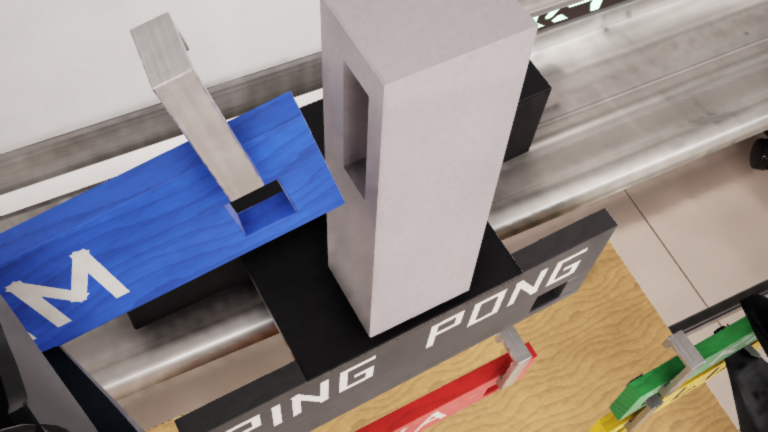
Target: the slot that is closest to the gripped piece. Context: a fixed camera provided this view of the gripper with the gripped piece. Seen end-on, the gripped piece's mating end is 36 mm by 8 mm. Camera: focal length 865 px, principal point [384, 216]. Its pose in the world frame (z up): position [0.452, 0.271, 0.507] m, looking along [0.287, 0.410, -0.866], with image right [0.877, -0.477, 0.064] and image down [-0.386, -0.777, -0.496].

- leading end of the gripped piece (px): [319, 150]
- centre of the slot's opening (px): [354, 135]
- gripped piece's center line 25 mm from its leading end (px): [221, 199]
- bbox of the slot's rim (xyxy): [343, 59, 368, 200]
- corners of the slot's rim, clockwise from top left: [343, 59], [368, 96], [364, 200], [343, 167]
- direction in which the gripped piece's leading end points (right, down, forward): [0.89, -0.45, 0.04]
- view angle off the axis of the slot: 73°
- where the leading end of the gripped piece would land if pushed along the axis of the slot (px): [355, 136]
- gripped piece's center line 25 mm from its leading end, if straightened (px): [217, 192]
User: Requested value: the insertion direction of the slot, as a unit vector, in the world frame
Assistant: [1.00, 0.00, 0.00]
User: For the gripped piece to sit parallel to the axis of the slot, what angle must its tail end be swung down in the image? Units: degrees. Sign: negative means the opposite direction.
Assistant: -4
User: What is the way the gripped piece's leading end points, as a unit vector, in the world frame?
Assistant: [0.97, -0.06, 0.24]
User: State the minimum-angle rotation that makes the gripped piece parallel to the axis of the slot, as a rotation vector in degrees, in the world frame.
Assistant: [0, 14, 4]
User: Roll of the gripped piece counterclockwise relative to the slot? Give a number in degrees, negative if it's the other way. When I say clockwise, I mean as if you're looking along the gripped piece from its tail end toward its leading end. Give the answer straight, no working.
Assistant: 5
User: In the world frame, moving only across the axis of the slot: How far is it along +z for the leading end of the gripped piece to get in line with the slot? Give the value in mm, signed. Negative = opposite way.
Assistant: 0.1
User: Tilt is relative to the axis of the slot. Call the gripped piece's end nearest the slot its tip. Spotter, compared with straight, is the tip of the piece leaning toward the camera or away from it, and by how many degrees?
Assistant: Toward the camera, 14°
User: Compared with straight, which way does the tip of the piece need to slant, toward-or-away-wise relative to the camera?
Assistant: Away from the camera
